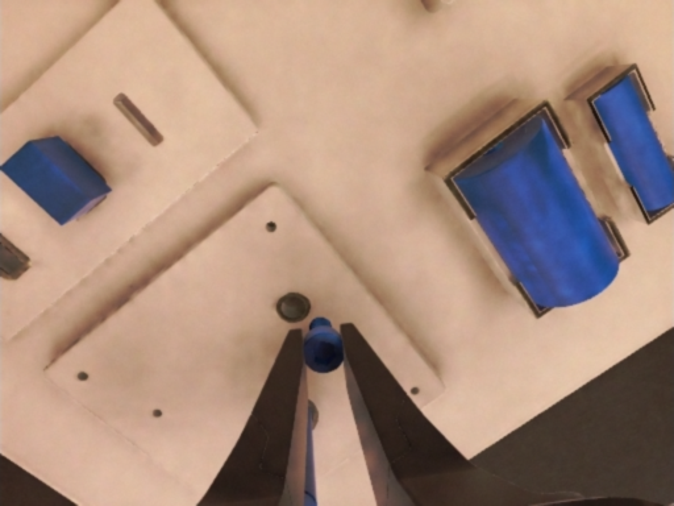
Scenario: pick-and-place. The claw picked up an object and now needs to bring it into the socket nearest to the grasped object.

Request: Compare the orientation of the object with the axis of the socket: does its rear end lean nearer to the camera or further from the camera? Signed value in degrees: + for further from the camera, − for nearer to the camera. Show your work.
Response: If it were straight, the object would be seen about 30° from end-on
It's seen about 16° from end-on
Its rear end leans 30 - 16 = 14° nearer to the camera, so its leading end points further from the camera
So: -14

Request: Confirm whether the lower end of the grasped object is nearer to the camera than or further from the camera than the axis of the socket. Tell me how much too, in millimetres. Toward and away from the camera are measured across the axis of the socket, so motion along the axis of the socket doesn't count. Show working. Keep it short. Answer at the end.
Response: Leading end at x=320, y=327, socket at x=293, y=308
Gap along the axis ≈ 3.4 mm
Pushed straight in, it lands at x=319, y=322
Its miss has a component of 17.1 px further from the camera
Scale that way ≈ 2.41 px/mm
Offset = 17.1 / 2.41 = 7.1 mm
So: Further, 7.1 mm
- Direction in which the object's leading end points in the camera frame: [-0.08, -0.10, 0.99]
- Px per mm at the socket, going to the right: 2.7
